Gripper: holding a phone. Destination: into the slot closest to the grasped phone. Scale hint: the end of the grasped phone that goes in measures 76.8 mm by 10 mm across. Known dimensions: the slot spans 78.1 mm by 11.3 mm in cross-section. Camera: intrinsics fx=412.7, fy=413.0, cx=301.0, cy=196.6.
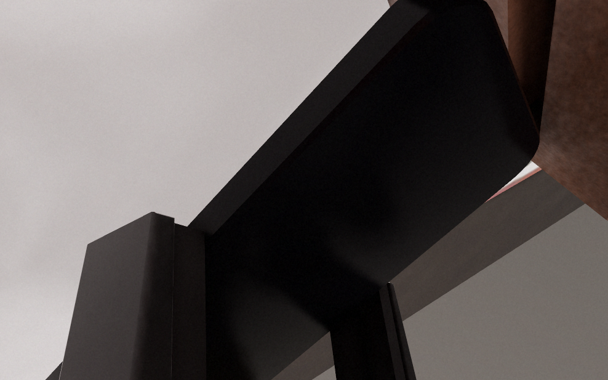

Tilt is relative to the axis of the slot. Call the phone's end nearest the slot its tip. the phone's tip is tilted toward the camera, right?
yes

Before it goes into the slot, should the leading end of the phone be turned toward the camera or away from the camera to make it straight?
away

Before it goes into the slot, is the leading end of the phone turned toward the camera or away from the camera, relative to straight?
toward

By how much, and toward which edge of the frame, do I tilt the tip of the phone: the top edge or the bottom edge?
2° toward the bottom edge

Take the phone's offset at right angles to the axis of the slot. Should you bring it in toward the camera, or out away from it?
Out away from it

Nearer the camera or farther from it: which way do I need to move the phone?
Farther from it.

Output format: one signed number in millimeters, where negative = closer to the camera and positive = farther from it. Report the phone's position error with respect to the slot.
-2.0
